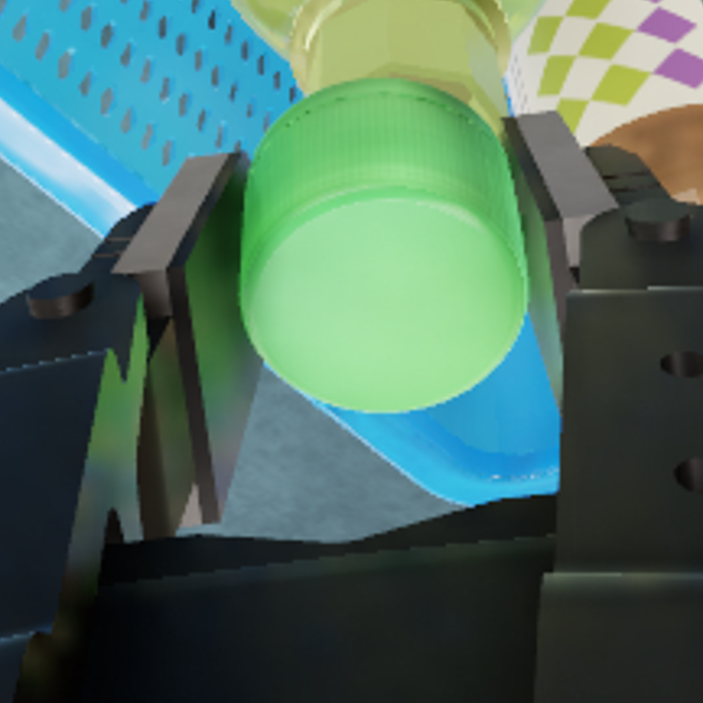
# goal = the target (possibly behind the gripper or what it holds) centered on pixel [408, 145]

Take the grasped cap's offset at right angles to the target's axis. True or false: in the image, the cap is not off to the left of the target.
False
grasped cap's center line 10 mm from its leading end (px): (382, 250)
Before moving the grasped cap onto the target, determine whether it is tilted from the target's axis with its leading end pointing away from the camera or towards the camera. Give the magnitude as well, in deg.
8.4° away
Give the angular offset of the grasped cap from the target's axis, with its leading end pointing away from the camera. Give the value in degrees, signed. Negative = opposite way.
8.4
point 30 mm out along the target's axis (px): (426, 365)
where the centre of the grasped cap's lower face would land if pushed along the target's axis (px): (377, 151)
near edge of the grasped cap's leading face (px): (371, 75)
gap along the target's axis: 7 mm
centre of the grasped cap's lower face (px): (379, 191)
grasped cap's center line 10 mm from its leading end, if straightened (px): (382, 260)
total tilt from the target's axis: 8.4°
